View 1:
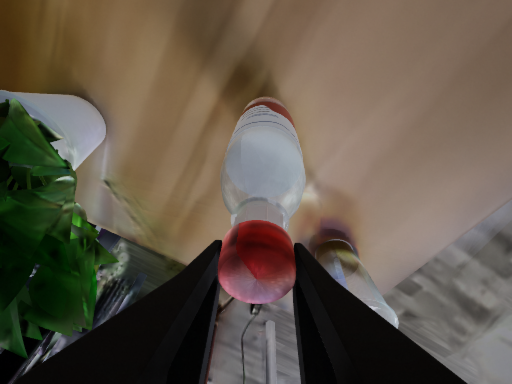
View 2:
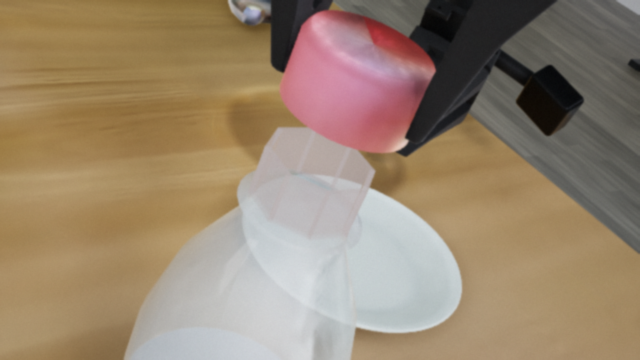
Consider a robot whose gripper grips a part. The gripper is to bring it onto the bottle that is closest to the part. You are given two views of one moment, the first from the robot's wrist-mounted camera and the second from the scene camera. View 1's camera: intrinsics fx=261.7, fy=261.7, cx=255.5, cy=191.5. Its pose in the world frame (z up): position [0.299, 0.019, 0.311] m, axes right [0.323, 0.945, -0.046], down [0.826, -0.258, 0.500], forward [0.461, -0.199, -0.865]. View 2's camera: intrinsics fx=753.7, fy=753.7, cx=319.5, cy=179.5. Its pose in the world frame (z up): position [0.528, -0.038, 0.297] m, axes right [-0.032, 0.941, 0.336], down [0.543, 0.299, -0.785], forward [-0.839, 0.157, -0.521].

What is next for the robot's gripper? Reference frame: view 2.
Move the part 5 mm towards the camera. Then slide it straight on.
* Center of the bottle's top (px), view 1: (258,240)
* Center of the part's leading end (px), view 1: (257,249)
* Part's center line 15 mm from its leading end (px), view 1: (257,275)
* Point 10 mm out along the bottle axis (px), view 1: (257,254)
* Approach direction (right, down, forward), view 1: [0.05, -0.50, 0.86]
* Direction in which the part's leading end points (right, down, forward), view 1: [0.03, -0.50, 0.87]
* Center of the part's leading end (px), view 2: (345,109)
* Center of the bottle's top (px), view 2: (321,158)
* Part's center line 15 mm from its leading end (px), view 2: (371,52)
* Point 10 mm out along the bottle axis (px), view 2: (336,122)
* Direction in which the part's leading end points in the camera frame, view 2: [-0.35, 0.78, 0.52]
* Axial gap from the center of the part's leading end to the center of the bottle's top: 12 mm
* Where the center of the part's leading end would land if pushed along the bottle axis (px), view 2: (327,150)
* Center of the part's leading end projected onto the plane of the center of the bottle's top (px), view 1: (258,232)
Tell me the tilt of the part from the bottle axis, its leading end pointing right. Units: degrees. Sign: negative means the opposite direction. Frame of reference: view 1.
-1
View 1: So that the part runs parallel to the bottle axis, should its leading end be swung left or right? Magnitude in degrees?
Right, 1°
